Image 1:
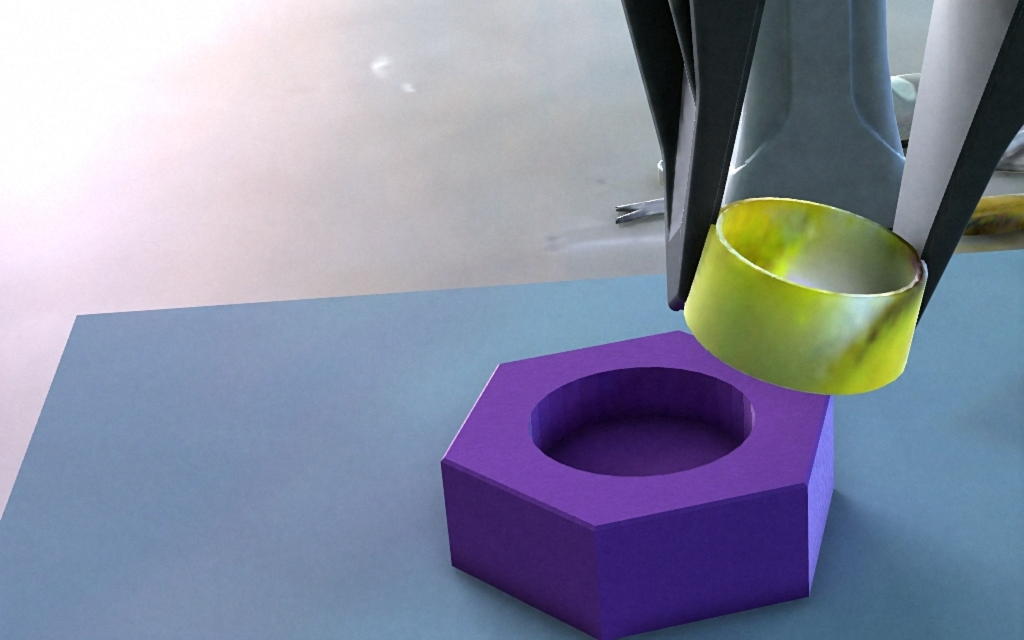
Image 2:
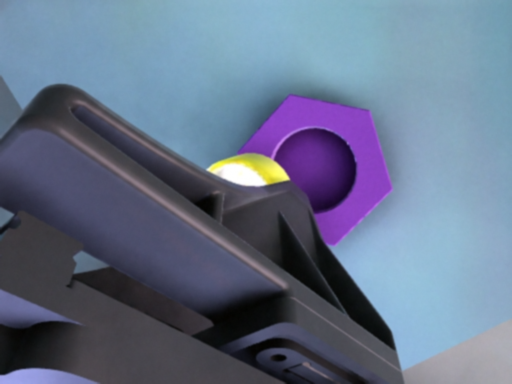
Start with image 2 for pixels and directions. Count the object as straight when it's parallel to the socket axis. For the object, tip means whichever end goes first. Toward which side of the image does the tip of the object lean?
Right
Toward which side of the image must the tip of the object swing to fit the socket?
Left
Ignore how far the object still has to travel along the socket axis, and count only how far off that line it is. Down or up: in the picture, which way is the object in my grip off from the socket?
down
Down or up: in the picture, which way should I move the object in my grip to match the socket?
up
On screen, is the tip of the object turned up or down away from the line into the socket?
up
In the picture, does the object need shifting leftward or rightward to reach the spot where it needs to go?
It needs shifting rightward.
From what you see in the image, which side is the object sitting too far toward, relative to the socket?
The left
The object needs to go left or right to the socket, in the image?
Right
